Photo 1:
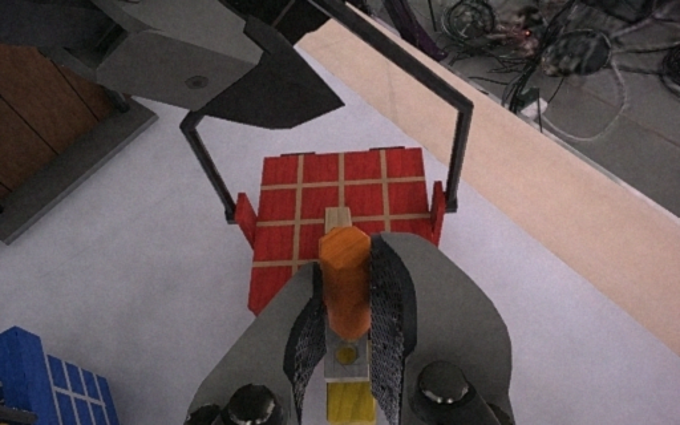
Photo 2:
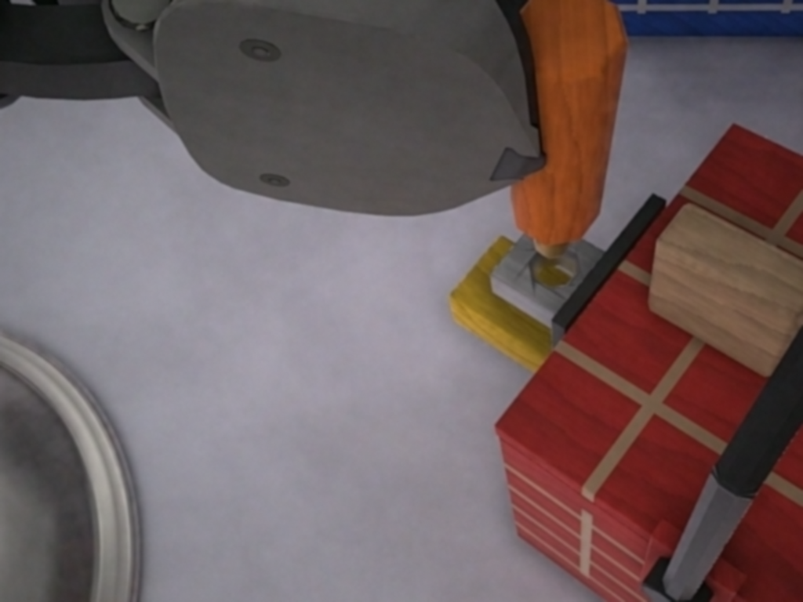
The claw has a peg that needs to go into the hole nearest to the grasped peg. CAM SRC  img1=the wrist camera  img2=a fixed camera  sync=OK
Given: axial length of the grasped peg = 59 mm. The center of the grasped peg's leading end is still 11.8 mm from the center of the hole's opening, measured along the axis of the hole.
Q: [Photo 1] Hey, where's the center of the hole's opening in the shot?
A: (345, 352)
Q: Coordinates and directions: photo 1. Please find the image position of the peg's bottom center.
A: (351, 338)
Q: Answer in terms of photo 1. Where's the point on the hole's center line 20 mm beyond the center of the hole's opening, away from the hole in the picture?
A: (340, 336)
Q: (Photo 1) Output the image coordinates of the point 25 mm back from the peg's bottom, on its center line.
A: (349, 306)
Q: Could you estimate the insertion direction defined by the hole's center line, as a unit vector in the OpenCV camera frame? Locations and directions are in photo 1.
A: [0.10, 0.52, 0.85]
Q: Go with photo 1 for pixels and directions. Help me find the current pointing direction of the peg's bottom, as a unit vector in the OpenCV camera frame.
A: [0.05, 0.61, 0.79]
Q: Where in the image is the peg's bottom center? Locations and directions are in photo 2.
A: (551, 250)
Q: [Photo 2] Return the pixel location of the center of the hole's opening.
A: (554, 266)
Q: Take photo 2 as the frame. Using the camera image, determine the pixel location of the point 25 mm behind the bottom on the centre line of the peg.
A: (556, 177)
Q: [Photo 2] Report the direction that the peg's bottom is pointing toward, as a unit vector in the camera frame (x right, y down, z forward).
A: [0.11, 0.38, 0.92]
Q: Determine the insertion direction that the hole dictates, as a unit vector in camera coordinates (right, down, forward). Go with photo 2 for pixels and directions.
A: [0.15, 0.47, 0.87]
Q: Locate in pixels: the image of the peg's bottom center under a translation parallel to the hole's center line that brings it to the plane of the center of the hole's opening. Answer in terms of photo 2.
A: (552, 284)
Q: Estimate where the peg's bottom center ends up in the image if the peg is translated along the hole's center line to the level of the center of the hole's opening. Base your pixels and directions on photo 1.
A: (354, 347)
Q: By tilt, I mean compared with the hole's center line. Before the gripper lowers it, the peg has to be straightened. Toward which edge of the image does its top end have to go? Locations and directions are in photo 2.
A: Left
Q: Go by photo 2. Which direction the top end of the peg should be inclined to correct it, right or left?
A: It should be inclined to the left.
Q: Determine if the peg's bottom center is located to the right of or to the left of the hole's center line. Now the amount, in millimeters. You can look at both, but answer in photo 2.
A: 0.4 mm left
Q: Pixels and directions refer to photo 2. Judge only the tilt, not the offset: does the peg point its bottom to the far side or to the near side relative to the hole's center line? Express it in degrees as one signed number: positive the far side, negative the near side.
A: 6
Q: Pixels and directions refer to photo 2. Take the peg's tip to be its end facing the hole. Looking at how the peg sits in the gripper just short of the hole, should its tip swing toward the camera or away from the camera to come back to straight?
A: Its tip should swing 6° toward the camera.
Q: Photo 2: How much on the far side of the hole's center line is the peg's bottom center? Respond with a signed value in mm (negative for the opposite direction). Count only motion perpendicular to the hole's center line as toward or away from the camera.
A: -3.6
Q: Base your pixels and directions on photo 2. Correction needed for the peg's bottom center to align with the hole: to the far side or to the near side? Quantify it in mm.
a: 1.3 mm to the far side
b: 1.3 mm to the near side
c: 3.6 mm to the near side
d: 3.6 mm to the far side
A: d
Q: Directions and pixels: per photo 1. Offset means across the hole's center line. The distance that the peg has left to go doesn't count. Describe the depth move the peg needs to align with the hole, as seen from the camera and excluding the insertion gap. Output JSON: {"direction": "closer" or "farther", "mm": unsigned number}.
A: {"direction": "closer", "mm": 1.0}
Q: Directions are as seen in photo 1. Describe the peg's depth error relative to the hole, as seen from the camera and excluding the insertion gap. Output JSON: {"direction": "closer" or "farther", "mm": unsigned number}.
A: {"direction": "farther", "mm": 1.0}
